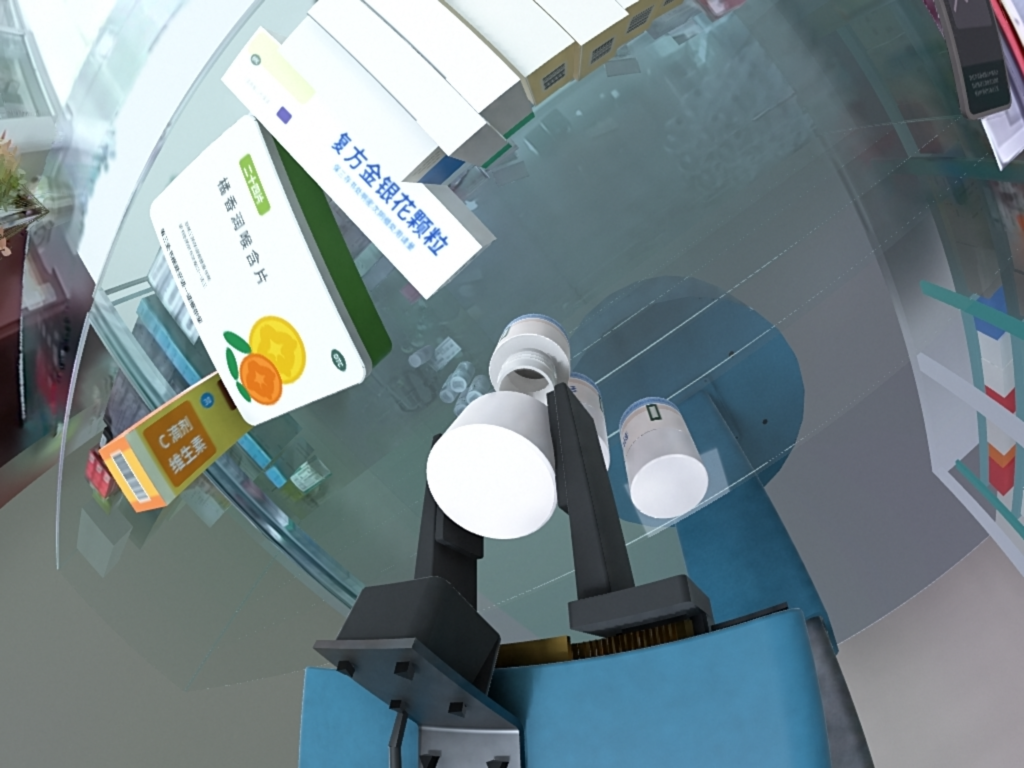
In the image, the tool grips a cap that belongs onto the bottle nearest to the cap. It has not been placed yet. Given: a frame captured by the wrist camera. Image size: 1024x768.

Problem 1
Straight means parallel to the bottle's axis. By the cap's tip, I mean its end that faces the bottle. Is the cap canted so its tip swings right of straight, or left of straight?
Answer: Right
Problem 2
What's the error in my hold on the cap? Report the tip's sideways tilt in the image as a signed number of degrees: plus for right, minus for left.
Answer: 8°
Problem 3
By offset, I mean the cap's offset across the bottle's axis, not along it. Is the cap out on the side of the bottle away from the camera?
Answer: No
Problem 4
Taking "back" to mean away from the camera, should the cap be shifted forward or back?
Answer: back
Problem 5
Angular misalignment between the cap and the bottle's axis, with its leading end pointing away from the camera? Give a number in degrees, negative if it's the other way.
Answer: 2
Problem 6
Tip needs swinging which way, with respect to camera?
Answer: Toward the camera.
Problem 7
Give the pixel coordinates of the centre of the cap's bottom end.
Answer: [511, 445]
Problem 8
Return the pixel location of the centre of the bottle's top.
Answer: [525, 392]
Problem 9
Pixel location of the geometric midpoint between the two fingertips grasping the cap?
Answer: [511, 429]
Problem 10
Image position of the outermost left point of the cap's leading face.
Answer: [456, 428]
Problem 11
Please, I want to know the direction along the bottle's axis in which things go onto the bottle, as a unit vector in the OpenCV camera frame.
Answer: [0.12, -0.40, 0.91]
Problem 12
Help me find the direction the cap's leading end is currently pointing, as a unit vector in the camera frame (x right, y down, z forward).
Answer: [0.24, -0.34, 0.91]
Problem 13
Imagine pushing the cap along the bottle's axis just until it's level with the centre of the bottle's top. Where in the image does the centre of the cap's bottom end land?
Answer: [524, 385]
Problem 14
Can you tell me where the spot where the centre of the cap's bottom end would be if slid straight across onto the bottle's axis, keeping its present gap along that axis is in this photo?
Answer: [511, 453]
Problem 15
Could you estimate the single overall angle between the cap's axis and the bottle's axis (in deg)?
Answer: 8
